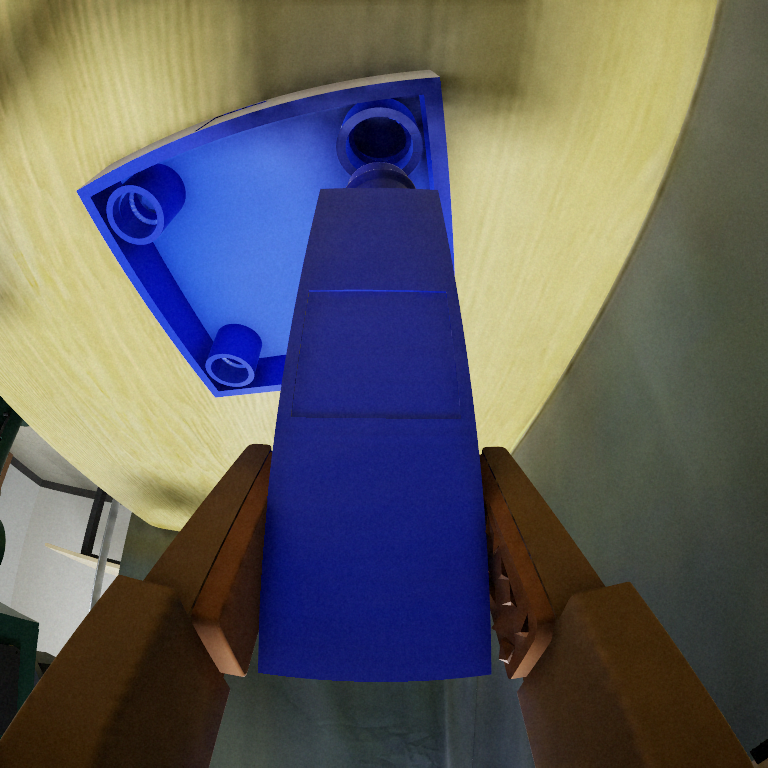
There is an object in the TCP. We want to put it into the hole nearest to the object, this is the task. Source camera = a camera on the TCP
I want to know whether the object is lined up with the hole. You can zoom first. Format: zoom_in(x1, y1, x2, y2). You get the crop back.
zoom_in(200, 30, 590, 420)
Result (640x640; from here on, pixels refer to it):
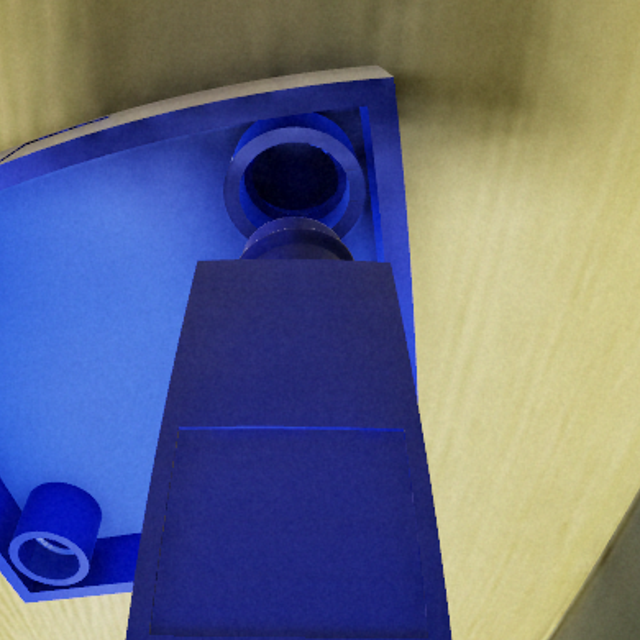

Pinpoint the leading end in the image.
(293, 259)

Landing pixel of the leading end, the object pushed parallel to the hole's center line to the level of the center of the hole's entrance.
(294, 221)

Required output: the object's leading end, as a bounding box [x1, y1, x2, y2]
[242, 214, 345, 300]

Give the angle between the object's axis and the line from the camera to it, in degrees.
31°

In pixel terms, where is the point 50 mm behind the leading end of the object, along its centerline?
(290, 441)

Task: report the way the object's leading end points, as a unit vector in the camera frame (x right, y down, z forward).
[0.00, -0.87, 0.50]

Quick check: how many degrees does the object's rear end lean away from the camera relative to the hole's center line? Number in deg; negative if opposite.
8

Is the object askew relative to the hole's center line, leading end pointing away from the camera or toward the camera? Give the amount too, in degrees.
Toward, 8°

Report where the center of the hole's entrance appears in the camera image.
(294, 192)

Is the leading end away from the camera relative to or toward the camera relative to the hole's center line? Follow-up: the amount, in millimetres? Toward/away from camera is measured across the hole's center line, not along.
Away, 7.0 mm

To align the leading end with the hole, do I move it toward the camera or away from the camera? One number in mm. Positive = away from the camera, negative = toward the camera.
-7.0

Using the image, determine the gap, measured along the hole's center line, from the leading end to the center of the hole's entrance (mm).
23.7 mm
